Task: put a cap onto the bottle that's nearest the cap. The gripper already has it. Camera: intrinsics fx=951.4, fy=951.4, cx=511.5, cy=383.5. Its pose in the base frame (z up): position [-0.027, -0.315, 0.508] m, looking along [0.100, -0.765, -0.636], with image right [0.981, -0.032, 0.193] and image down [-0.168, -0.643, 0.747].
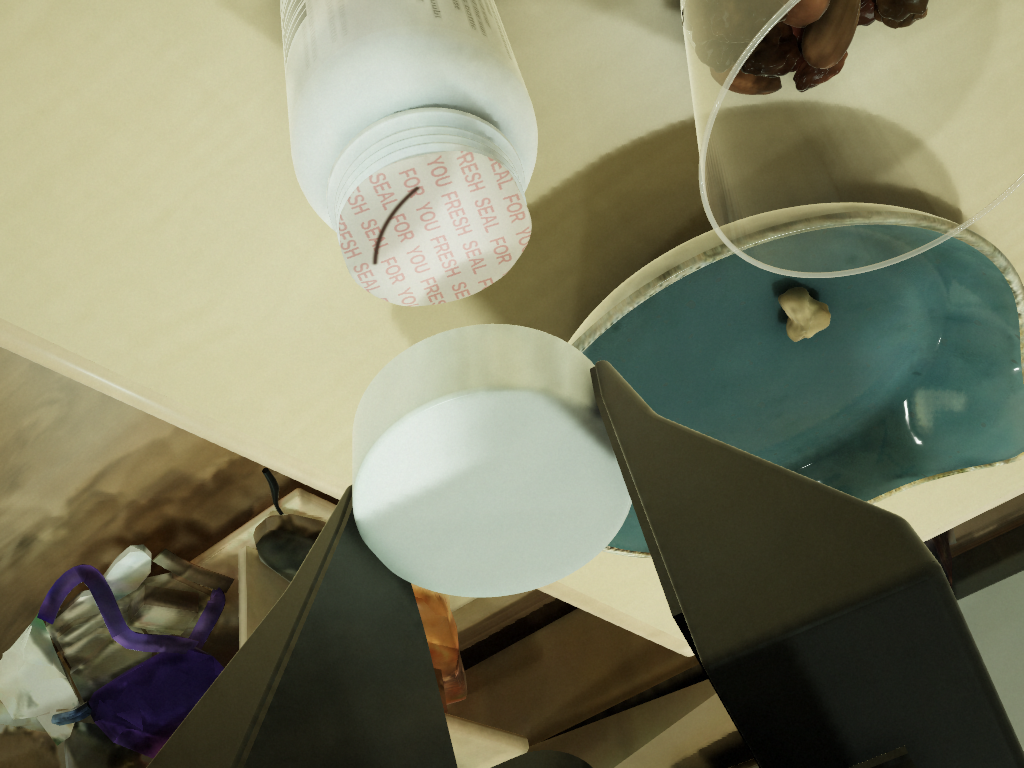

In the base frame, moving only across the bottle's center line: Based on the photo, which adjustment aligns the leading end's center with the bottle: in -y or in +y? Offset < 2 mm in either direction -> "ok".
+y

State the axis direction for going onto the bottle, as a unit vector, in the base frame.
[0.00, 0.00, -1.00]

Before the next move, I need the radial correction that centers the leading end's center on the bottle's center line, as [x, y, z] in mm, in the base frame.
[-1.2, 9.8, 0.0]

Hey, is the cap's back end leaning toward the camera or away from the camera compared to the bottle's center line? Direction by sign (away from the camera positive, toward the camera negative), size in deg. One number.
-14

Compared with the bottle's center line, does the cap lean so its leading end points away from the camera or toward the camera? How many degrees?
Away, 14 degrees

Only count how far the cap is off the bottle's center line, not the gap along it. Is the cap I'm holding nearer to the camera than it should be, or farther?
It's farther than it should be.

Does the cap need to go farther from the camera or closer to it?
Closer to the camera, by 9.9 mm.

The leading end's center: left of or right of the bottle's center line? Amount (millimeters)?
Right, 0.5 mm

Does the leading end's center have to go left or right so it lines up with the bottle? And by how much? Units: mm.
Left, 0.5 mm

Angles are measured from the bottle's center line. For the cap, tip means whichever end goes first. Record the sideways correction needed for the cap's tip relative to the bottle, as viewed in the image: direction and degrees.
Left, 2°

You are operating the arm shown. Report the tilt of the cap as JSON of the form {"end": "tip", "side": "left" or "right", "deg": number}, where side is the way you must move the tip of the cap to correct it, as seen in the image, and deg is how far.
{"end": "tip", "side": "left", "deg": 2}

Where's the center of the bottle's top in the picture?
[438, 236]

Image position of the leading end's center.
[485, 434]

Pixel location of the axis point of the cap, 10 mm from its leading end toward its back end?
[491, 473]

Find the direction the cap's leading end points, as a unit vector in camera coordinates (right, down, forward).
[-0.12, -0.58, 0.80]

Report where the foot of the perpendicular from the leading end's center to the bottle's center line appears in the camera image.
[474, 398]

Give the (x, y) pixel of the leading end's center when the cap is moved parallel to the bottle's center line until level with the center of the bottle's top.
[449, 273]
